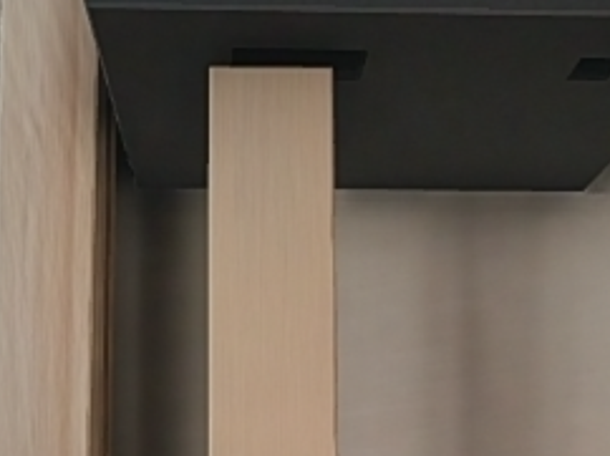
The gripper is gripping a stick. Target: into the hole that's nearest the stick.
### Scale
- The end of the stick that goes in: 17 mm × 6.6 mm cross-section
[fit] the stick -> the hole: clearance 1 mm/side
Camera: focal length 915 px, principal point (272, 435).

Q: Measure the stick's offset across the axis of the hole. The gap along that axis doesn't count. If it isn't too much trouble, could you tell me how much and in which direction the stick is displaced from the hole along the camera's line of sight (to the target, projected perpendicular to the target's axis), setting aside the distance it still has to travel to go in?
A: 1.8 mm toward the camera
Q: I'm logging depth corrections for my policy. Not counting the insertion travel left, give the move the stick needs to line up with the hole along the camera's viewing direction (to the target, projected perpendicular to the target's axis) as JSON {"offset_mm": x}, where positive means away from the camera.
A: {"offset_mm": 1.8}
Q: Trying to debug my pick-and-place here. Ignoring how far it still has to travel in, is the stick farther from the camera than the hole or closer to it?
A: Closer
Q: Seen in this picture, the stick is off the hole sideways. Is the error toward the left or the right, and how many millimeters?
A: Toward the left, 3.8 mm
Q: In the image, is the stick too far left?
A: Yes
